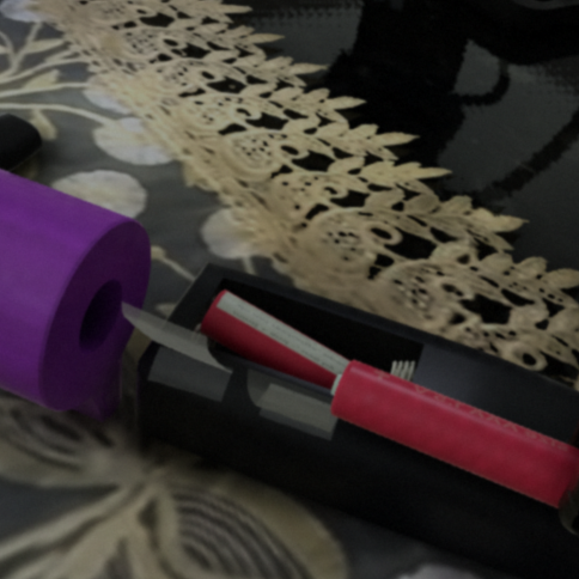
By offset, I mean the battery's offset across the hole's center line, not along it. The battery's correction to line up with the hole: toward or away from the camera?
Away
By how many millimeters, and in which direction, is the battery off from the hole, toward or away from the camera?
6.6 mm toward the camera
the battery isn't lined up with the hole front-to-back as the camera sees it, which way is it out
forward, toward the camera
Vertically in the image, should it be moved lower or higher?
Lower
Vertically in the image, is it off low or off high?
High
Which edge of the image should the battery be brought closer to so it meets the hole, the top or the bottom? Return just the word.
bottom
